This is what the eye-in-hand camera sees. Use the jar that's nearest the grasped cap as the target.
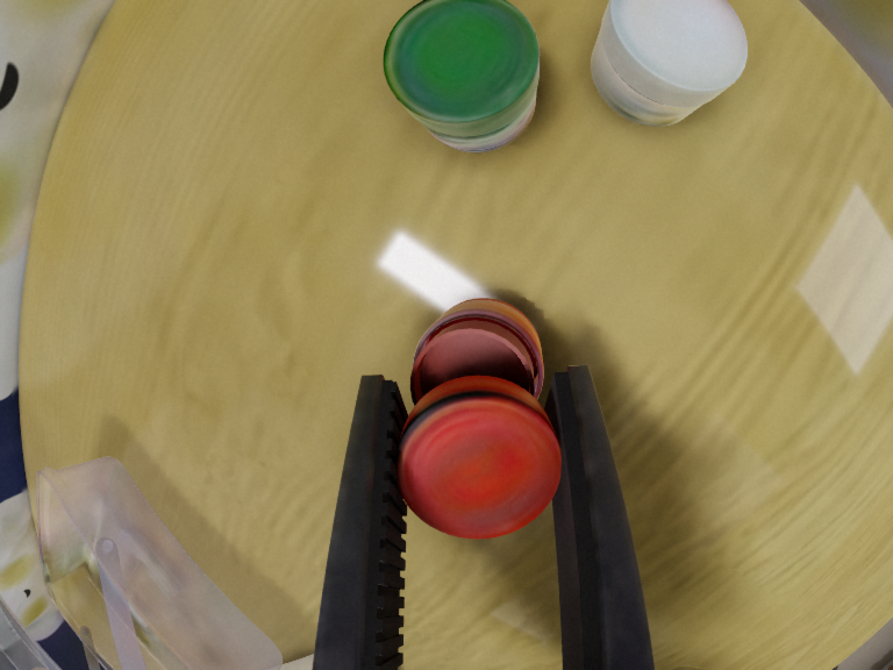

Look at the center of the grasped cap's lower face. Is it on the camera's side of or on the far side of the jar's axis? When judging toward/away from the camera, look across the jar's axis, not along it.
far side
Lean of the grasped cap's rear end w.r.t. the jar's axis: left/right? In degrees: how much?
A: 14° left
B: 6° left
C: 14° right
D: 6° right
D
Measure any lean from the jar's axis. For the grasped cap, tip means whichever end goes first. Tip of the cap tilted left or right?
Left
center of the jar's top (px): (471, 390)
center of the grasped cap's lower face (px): (477, 448)
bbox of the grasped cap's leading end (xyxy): [402, 374, 553, 511]
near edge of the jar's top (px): (487, 330)
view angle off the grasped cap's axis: 25°
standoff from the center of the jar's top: 5 mm
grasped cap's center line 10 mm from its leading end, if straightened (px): (471, 472)
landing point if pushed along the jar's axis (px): (480, 438)
